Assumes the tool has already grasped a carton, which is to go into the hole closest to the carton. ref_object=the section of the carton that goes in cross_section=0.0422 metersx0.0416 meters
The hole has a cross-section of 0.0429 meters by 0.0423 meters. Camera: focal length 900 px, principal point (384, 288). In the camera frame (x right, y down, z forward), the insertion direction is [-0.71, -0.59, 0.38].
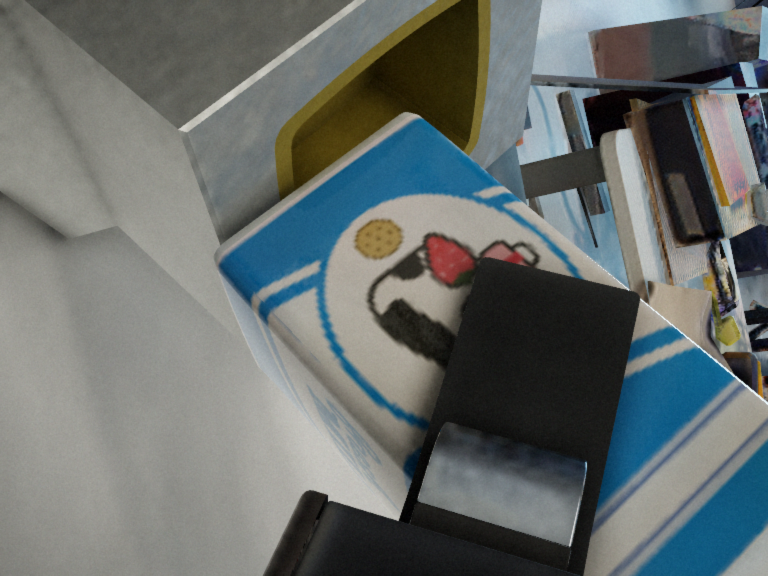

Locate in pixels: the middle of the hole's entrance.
(392, 142)

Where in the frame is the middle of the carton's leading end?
(325, 240)

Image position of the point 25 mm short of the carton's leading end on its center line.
(427, 339)

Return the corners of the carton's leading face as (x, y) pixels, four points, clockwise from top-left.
(203, 250), (408, 100), (415, 233), (253, 361)

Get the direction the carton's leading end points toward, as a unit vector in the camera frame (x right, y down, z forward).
[-0.66, -0.64, 0.40]

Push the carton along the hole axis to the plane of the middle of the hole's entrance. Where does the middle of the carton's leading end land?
(315, 232)

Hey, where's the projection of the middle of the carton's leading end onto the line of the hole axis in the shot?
(403, 150)

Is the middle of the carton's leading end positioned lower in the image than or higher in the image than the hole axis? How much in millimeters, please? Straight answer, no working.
20 mm lower

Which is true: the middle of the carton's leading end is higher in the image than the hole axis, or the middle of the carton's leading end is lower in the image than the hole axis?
Lower

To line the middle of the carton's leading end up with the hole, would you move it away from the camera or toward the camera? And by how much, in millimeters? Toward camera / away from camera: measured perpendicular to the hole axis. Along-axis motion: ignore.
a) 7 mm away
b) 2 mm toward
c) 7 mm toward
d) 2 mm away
d

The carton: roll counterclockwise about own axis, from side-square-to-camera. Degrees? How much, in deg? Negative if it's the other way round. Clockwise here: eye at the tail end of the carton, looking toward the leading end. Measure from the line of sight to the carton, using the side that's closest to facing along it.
-17

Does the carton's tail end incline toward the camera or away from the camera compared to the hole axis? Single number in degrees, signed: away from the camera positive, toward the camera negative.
-2

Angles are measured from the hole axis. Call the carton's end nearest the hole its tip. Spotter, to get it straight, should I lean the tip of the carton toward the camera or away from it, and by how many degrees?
Toward the camera, 2°

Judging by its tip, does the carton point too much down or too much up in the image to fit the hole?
up

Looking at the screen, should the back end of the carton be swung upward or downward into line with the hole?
upward

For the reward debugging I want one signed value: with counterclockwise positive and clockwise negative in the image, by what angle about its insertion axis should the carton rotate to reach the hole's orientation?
-2°

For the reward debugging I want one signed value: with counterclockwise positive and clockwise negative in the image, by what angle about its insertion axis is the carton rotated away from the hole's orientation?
2°
